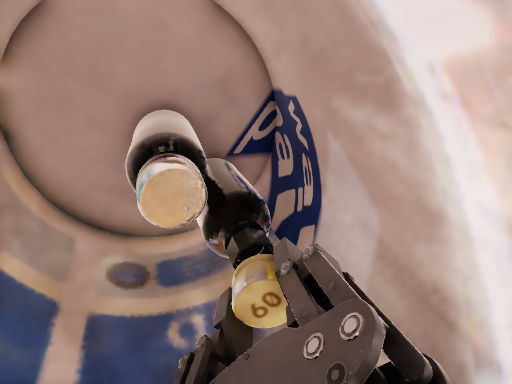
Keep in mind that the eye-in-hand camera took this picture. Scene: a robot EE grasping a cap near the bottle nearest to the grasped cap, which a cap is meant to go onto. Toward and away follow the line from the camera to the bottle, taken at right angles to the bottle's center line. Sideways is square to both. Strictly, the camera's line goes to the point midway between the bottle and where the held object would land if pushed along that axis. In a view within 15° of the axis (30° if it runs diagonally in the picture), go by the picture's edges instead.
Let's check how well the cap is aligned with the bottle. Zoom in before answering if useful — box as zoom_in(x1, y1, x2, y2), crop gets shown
zoom_in(220, 200, 330, 310)
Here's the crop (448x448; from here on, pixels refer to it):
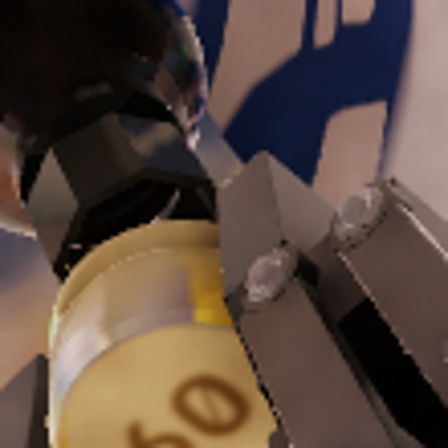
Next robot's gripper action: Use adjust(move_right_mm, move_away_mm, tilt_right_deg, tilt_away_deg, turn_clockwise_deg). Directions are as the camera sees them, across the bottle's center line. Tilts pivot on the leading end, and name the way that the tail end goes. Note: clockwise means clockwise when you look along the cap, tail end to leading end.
adjust(0.6, 0.3, 16, 8, 0)
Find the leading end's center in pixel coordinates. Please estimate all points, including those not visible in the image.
[180, 322]
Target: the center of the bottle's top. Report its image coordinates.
[146, 250]
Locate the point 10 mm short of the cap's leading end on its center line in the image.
[183, 383]
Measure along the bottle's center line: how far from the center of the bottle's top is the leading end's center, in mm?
13.8 mm
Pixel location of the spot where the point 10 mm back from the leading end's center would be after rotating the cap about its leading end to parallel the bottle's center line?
[213, 381]
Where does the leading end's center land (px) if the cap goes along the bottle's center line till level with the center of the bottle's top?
[140, 251]
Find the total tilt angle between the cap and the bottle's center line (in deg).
17.6
